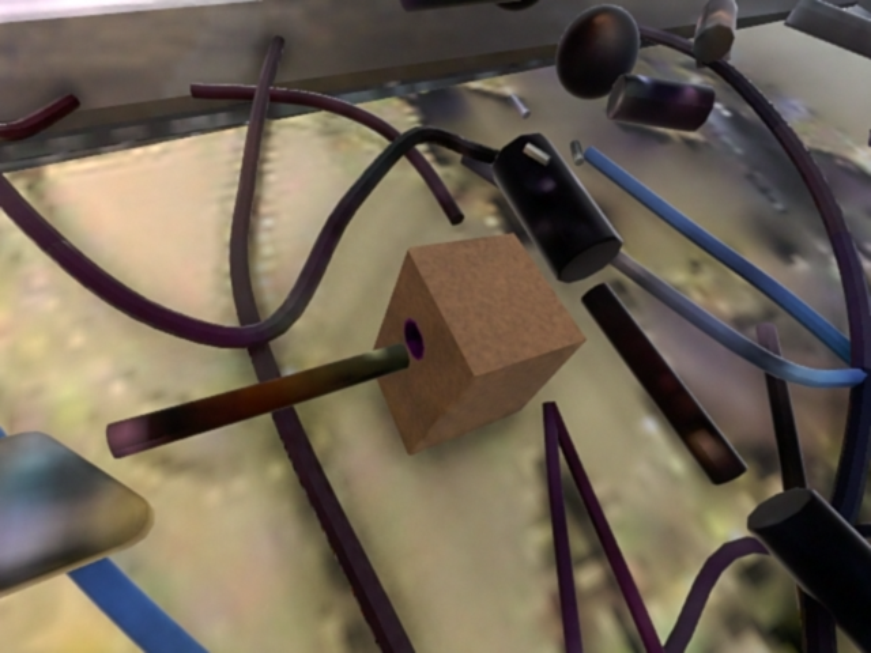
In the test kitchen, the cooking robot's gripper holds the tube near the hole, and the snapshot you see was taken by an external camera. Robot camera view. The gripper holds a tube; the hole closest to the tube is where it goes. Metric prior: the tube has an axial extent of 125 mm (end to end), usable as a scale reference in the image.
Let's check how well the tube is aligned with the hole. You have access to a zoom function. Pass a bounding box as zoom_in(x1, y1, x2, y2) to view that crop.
zoom_in(210, 190, 470, 450)
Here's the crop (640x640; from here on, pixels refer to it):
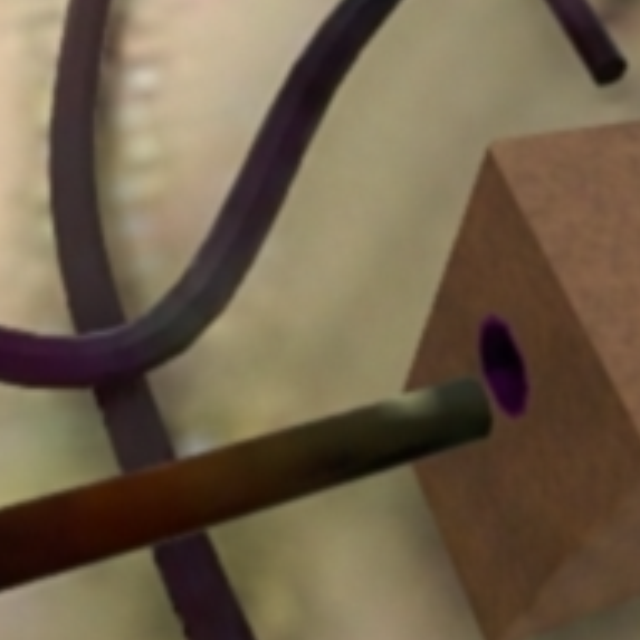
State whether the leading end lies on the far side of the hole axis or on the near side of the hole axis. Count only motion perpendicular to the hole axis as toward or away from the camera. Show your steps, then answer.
Leading end at (479, 407), hole at (502, 366)
Gap along the axis ≈ 5.4 mm
Pushed straight in, it lands at (539, 390)
Its miss has a component of 29.4 px to the near side
Scale that way ≈ 5.1 px/mm
Offset = 29.4 / 5.1 = 5.8 mm
Final answer: near side
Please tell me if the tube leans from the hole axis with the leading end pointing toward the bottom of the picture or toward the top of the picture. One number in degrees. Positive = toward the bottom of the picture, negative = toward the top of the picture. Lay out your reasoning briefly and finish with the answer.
Leading end at (479, 407)
30 mm back along its center line: (59, 519)
If it were straight, that would be at (60, 521)
The difference has a component of 2.0 px toward the top of the picture
At about 15.63 px/mm, that's 2.0 / 15.63 = 0.1 mm
Its tail end leans asin(0.1 / 30) = 0° that way
Final answer: 0
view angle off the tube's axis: 67°
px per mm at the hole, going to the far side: 4.8
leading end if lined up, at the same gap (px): (445, 381)
